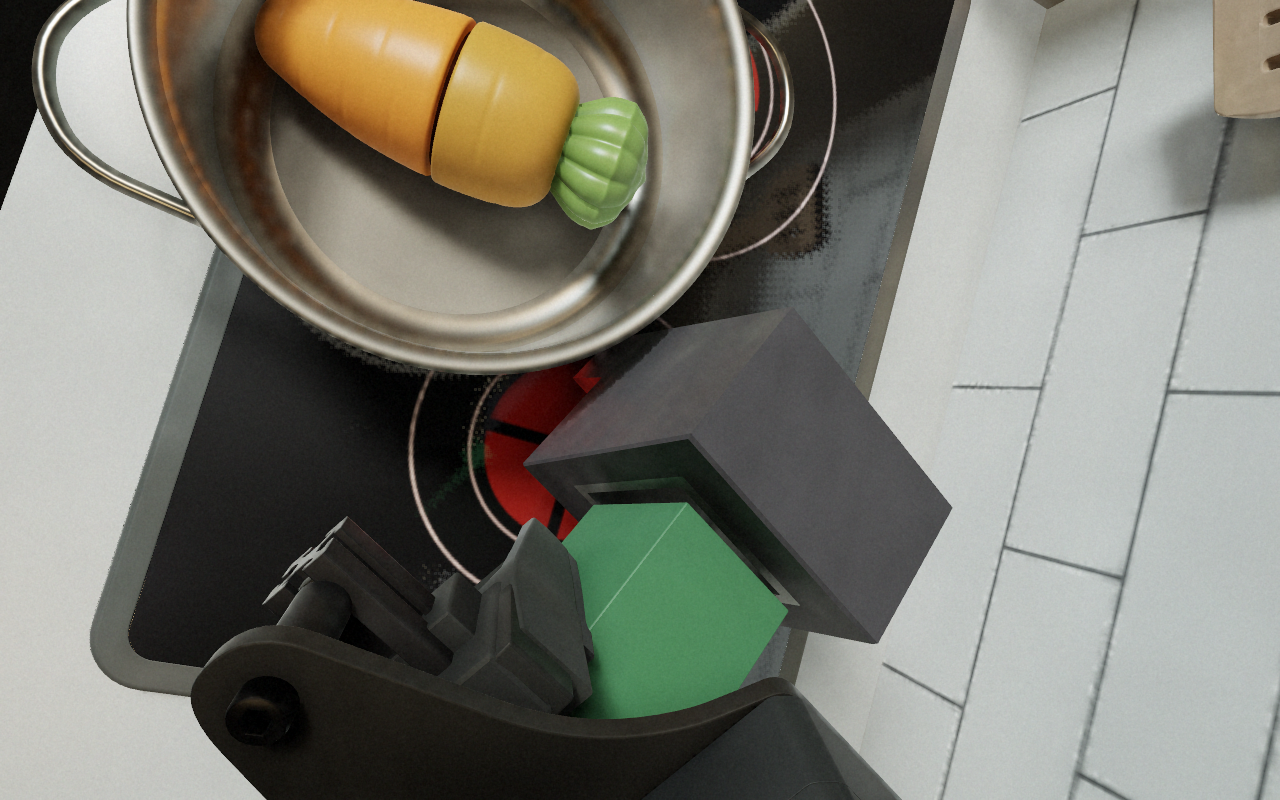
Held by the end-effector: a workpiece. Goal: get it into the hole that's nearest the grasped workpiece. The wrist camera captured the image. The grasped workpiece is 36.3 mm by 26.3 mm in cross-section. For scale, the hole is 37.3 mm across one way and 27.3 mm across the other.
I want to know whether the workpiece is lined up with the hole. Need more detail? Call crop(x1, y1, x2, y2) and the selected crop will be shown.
crop(440, 300, 940, 800)
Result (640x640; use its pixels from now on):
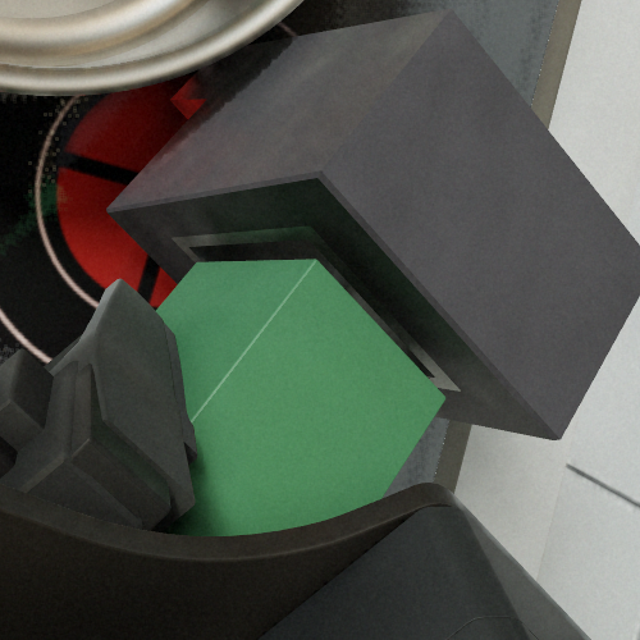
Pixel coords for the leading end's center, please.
[310, 322]
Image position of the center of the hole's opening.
[300, 306]
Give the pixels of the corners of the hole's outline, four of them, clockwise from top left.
[188, 247], [308, 239], [435, 377], [294, 357]
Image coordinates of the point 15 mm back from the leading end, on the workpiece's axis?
[246, 408]
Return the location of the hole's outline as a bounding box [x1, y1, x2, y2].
[188, 239, 435, 377]
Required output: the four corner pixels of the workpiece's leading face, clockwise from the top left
[196, 261], [316, 257], [447, 397], [305, 372]
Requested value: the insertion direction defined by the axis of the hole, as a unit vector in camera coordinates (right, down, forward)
[0.59, -0.68, 0.43]
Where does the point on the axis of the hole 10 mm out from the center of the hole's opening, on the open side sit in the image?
[261, 359]
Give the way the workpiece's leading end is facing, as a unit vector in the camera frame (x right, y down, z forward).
[0.60, -0.68, 0.42]
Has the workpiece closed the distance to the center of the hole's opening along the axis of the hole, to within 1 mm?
No
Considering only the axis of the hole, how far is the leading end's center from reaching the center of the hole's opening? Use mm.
3.2 mm
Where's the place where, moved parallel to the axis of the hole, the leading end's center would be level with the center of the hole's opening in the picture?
[323, 305]
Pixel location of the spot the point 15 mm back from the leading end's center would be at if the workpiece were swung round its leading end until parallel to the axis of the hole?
[247, 408]
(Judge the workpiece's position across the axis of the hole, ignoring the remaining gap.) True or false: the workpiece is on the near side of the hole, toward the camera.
True
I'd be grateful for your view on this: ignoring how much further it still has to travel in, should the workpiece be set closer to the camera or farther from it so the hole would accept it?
farther
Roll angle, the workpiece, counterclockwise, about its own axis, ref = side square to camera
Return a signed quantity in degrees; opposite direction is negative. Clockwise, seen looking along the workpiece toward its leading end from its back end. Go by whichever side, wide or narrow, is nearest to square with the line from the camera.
-25
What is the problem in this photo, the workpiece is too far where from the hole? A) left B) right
B
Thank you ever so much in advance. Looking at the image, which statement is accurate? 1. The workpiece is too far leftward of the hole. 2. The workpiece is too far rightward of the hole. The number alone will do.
2
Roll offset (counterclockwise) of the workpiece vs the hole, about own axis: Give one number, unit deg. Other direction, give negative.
1
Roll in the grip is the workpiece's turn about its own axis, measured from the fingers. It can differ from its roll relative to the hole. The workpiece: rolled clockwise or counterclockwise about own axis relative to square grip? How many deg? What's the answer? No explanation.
2 degrees counterclockwise
